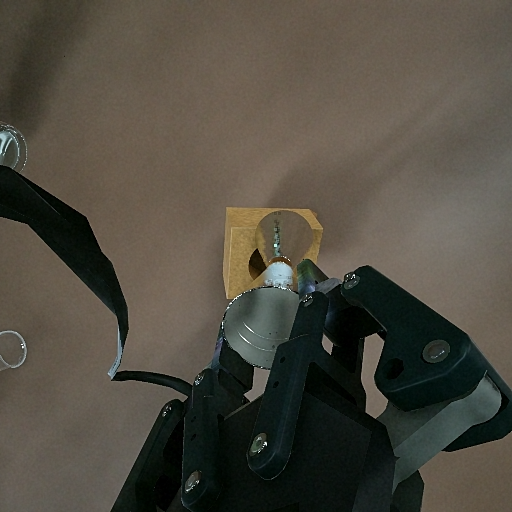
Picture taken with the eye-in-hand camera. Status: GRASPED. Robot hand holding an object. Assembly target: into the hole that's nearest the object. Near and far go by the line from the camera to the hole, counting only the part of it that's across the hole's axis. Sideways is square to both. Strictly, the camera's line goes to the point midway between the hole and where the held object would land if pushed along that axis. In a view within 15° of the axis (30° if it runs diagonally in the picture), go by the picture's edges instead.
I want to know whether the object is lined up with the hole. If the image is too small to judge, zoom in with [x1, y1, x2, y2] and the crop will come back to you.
[230, 80, 490, 340]
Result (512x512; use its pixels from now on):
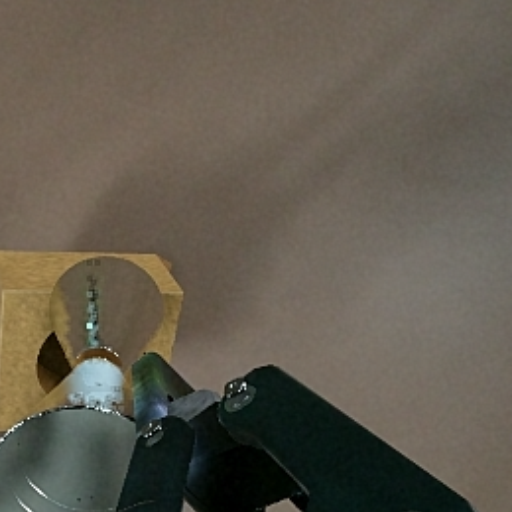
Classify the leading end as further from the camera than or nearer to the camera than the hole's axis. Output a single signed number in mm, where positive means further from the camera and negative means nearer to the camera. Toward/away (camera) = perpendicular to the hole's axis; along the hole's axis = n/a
-23.6
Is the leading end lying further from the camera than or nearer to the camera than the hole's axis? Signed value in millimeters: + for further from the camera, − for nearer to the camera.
-23.6
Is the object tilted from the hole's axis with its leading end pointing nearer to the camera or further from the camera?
Further
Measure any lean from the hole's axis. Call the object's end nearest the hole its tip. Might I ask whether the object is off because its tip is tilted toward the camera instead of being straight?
No
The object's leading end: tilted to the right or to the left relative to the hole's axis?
Right
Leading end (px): [105, 310]
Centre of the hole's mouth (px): [91, 363]
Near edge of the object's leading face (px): [85, 259]
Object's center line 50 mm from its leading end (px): [98, 370]
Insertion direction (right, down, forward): [-0.16, -0.49, 0.86]
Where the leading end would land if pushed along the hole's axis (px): [101, 302]
